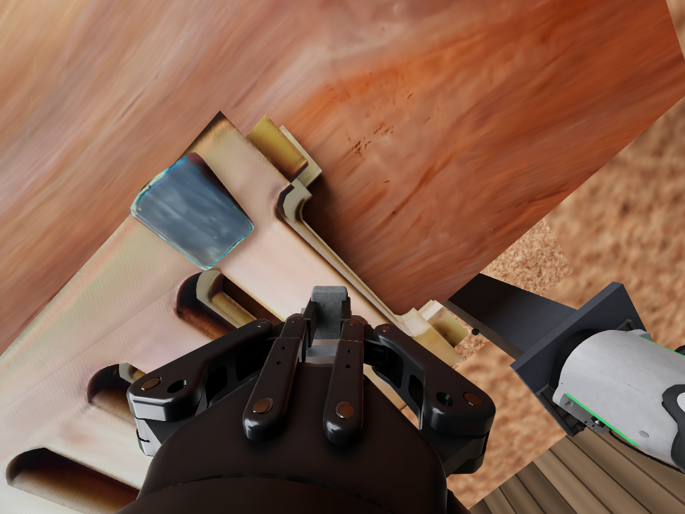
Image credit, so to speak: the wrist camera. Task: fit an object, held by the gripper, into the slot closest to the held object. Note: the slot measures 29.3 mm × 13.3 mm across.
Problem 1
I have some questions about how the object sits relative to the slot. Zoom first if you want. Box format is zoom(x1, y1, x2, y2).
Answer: zoom(250, 260, 370, 380)
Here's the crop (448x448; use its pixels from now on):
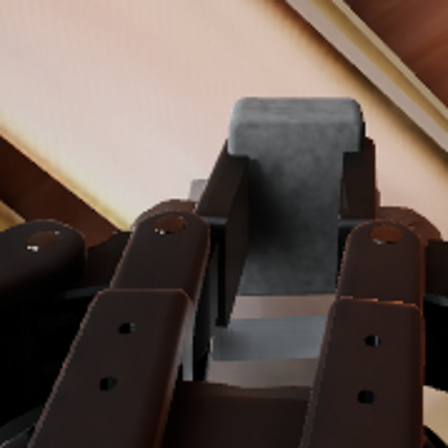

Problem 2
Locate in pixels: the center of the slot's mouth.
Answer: (281, 337)

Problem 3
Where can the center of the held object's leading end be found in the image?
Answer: (293, 281)

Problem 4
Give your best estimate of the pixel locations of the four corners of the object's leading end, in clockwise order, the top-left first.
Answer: (234, 267), (352, 265), (357, 297), (230, 300)

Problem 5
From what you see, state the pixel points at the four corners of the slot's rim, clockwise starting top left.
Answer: (214, 320), (346, 314), (352, 355), (210, 362)

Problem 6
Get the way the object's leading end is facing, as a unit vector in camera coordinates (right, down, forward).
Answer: [-0.03, 0.97, 0.23]

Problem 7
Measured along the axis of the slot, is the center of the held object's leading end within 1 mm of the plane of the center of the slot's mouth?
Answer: no

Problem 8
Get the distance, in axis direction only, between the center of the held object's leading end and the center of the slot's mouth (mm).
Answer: 9 mm

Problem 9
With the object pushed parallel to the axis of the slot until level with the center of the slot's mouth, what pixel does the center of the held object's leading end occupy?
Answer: (293, 317)

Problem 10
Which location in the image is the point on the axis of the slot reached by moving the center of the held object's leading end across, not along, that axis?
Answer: (282, 300)

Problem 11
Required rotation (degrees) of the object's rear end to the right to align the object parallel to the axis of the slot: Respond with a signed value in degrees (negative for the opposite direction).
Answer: 0

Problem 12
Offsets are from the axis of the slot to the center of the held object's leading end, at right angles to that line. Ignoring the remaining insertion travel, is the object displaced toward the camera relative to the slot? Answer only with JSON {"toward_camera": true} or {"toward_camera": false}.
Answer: {"toward_camera": false}

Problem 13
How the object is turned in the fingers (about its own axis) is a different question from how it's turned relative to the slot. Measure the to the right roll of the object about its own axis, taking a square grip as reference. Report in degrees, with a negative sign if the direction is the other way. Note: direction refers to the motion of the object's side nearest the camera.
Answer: 6

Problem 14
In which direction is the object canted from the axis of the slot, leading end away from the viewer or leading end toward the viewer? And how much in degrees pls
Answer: away, 1°

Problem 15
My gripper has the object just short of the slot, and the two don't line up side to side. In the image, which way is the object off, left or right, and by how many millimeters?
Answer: Right, 2 mm

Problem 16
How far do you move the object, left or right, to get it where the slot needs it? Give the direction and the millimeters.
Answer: 2 mm left
